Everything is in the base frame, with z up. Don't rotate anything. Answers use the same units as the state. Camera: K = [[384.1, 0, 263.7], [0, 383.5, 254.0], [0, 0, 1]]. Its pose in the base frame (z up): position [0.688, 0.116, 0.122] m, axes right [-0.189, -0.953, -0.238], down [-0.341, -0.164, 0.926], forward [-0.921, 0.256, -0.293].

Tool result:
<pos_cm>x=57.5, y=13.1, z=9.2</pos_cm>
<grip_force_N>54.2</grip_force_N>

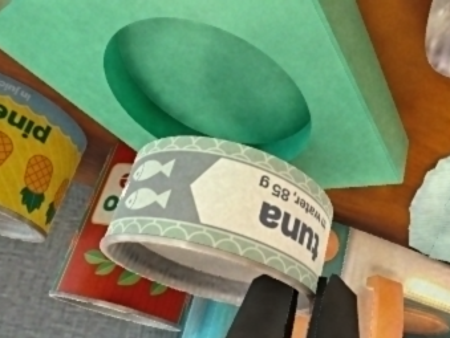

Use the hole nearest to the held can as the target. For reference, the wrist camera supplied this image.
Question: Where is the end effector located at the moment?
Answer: x=57.5, y=13.1, z=9.2
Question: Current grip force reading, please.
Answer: 54.2 N
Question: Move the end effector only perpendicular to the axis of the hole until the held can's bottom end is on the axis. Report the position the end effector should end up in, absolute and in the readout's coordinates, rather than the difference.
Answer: x=58.8, y=14.3, z=9.2
